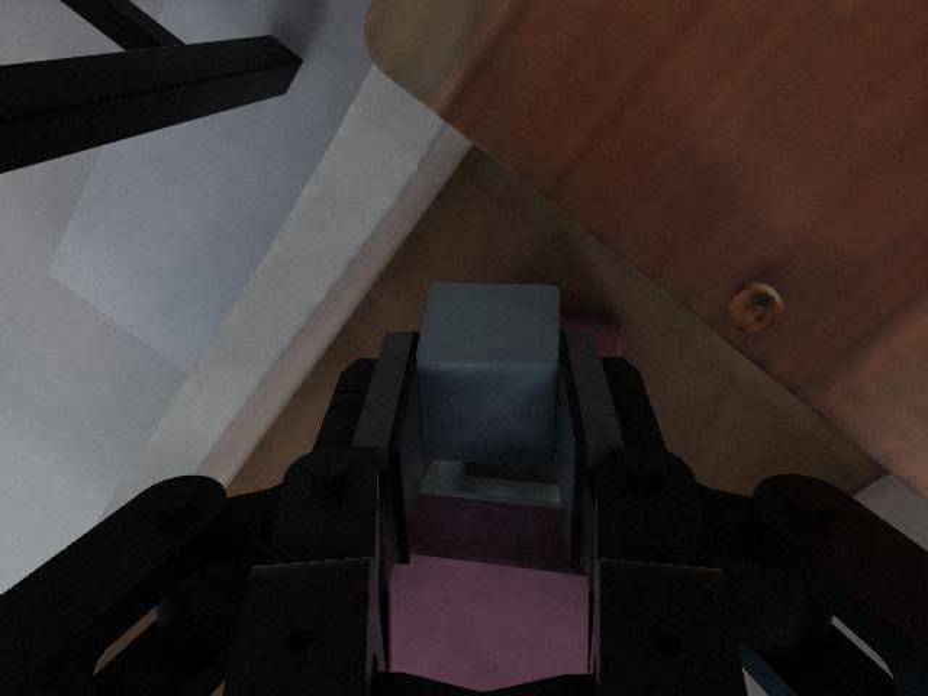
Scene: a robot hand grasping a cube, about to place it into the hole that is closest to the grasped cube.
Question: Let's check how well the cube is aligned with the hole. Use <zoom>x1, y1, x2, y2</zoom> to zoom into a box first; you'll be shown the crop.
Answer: <zoom>360, 270, 710, 620</zoom>
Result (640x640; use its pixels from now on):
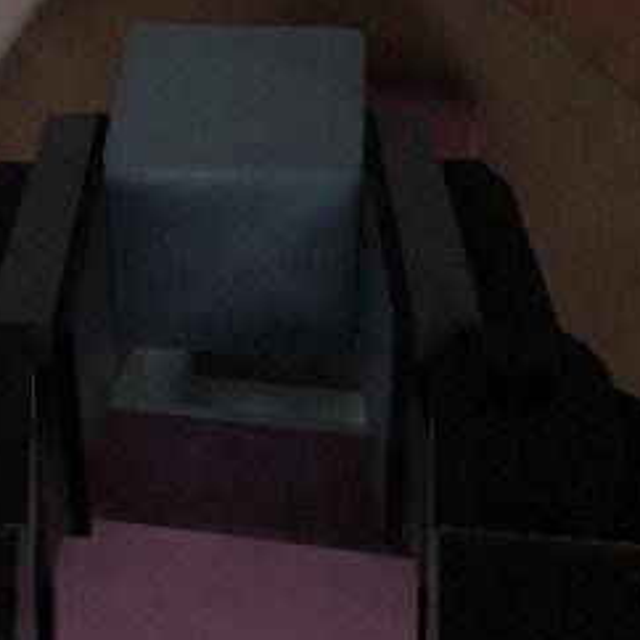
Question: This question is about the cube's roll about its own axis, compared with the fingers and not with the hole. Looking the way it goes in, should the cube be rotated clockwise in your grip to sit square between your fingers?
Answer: No
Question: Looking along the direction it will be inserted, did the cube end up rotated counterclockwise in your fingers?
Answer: No
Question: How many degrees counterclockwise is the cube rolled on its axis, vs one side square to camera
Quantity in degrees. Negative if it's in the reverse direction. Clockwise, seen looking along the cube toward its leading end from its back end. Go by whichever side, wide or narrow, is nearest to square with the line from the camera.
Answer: -4.5
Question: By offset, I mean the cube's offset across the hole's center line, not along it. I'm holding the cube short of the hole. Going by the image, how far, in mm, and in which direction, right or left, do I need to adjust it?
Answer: 2.9 mm, right
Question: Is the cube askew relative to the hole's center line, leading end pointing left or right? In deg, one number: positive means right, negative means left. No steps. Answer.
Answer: -0.6
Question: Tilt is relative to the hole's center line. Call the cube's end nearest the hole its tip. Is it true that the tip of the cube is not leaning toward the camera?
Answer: Yes
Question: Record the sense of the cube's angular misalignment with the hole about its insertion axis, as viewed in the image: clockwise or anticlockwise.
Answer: anticlockwise
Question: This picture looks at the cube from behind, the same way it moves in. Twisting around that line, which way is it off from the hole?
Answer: Counterclockwise.
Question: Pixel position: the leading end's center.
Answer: (241, 272)
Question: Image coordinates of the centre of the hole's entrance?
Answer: (270, 342)
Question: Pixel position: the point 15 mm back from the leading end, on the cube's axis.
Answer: (240, 164)
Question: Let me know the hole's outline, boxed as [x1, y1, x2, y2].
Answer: [126, 273, 399, 425]
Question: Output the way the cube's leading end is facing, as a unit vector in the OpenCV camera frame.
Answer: [0.04, 0.78, 0.62]
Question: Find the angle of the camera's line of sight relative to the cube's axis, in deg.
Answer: 45.8
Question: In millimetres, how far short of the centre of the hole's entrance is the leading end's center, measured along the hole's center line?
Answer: 8.4 mm
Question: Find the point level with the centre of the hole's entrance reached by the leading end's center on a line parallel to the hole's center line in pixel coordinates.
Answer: (243, 339)
